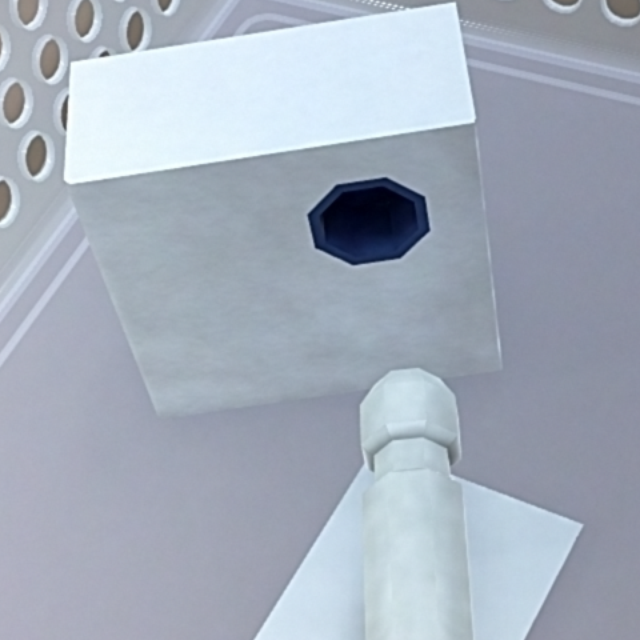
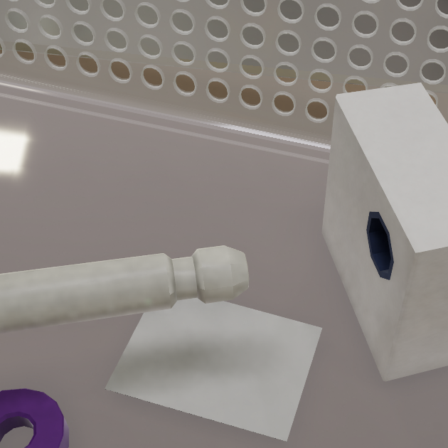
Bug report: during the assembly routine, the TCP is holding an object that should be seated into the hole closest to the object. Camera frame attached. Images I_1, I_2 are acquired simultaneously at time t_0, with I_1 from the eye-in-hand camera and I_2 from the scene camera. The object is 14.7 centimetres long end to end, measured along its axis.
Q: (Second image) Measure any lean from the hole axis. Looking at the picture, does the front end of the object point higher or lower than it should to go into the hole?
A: lower
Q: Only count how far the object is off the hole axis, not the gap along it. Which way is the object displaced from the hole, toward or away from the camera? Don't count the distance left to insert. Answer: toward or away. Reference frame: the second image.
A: toward
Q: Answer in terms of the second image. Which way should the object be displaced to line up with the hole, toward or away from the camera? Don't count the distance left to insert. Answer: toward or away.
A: away
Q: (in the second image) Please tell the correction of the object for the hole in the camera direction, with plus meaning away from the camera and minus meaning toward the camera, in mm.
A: +6 mm
